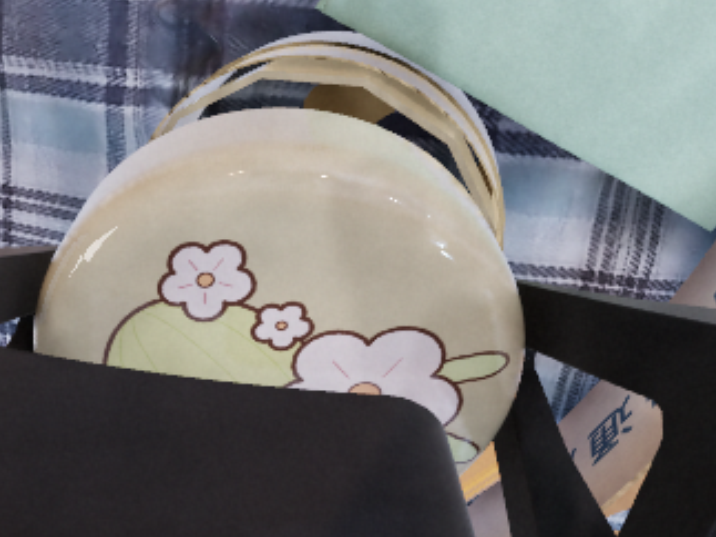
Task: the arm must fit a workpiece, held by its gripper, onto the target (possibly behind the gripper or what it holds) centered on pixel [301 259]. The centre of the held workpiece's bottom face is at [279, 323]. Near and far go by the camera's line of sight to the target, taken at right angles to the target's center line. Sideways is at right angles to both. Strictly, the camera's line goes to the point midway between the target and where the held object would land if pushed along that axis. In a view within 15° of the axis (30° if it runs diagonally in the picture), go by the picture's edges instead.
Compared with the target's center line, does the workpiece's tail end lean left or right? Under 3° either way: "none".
Right
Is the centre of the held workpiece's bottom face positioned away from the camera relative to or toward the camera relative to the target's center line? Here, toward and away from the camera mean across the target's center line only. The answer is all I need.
Away
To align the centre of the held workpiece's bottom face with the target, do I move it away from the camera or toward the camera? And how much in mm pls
Toward, 6.0 mm
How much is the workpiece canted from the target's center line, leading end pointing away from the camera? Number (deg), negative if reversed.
0
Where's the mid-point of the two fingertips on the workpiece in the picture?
[279, 300]
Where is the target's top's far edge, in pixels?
[232, 393]
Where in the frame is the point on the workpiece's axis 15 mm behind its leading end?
[277, 379]
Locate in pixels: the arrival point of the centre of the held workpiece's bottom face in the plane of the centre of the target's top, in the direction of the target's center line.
[296, 289]
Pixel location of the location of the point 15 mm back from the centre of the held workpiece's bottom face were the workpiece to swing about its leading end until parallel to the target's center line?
[255, 370]
